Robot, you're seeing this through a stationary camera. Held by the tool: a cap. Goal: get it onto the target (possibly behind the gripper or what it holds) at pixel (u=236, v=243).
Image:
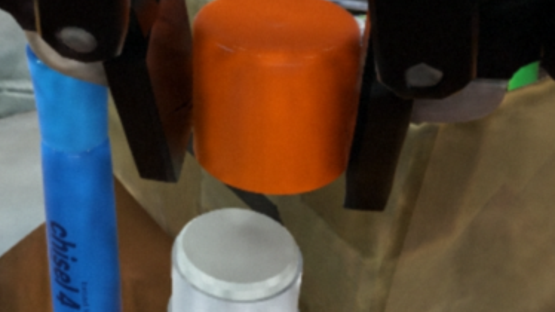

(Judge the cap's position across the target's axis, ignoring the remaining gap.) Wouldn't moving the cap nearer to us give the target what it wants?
Yes
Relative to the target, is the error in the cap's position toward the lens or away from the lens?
Away from the lens
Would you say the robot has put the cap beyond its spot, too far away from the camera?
Yes
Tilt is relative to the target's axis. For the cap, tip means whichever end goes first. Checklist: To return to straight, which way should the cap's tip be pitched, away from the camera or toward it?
The tip should be pitched 2.9° away from the camera.
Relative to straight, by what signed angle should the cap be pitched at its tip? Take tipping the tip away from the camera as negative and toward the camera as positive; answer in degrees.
-2.9°
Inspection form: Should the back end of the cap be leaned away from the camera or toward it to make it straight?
The back end should be leaned 2.9° toward the camera.
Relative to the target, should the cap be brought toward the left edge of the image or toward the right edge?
It should be brought toward the left edge.
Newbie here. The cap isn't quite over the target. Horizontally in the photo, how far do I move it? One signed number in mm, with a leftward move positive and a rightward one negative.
+5 mm
